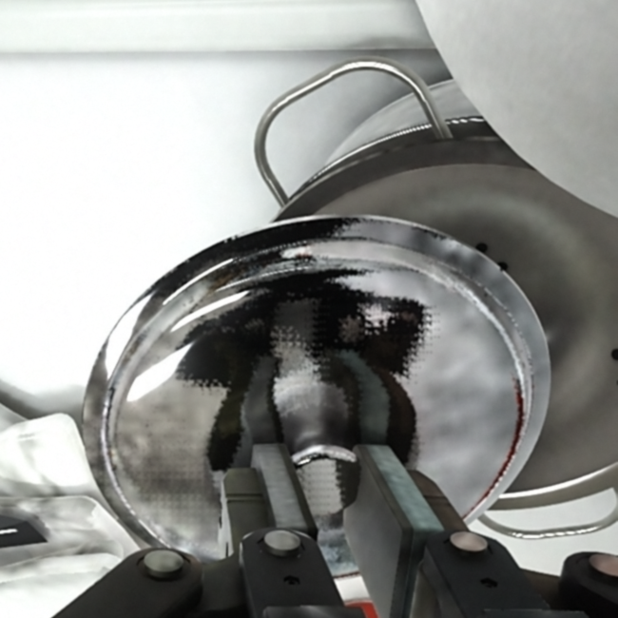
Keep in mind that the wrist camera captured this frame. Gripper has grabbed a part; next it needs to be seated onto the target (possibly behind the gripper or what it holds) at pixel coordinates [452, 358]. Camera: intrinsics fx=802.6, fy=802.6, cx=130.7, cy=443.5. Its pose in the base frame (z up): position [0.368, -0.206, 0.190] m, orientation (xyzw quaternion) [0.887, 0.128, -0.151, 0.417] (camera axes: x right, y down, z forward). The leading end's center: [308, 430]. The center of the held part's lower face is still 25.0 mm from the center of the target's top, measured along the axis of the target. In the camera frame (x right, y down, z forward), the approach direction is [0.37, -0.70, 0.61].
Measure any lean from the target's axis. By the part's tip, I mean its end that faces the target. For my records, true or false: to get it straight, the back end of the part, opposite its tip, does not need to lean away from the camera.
False
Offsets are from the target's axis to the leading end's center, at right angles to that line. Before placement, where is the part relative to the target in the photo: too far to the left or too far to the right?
It's too far to the left.
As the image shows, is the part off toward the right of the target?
No
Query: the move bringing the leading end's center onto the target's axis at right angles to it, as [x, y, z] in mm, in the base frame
[23.6, 10.3, 0.0]
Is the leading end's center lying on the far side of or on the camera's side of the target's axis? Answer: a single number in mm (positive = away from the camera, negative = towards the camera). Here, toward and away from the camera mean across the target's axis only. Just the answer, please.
6.7
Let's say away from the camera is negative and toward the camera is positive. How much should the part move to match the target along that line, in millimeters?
+6.7 mm
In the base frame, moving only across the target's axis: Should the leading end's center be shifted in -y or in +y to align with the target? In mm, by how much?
+y, 10.3 mm
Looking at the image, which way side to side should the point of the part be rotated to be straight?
Right
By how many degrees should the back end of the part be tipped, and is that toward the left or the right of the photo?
21°, toward the left.
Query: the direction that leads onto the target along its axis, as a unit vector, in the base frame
[0.00, 0.00, -1.00]
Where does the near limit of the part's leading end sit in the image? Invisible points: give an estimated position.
[338, 212]
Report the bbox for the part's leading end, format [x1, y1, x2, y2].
[82, 213, 547, 581]
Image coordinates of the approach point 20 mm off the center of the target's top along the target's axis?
[439, 421]
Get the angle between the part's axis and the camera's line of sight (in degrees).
39 degrees
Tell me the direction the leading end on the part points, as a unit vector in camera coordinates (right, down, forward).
[0.02, -0.63, 0.78]
